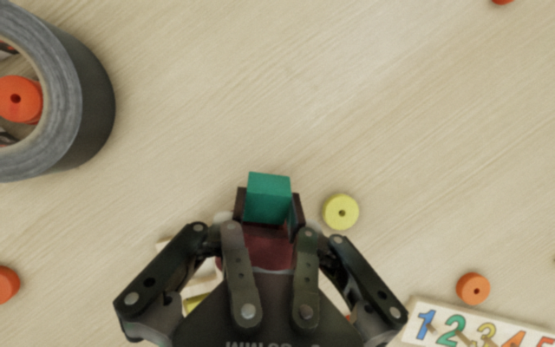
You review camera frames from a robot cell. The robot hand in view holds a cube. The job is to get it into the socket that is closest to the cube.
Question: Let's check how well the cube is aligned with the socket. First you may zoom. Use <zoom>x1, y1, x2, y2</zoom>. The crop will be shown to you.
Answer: <zoom>190, 160, 290, 260</zoom>
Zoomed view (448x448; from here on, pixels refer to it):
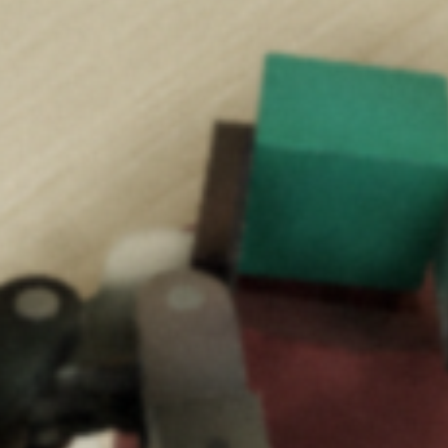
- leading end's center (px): (330, 235)
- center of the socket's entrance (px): (323, 277)
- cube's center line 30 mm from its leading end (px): (356, 113)
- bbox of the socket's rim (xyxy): [228, 241, 423, 316]
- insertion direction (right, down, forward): [-0.19, 0.97, 0.14]
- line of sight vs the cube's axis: 45°
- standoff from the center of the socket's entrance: 9 mm
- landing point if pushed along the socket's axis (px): (322, 278)
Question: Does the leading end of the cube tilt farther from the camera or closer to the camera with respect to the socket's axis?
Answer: farther
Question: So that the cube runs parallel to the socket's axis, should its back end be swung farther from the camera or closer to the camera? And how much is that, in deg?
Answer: farther, 28°
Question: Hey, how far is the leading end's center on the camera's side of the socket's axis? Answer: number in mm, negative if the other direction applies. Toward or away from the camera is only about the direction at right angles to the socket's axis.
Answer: +1
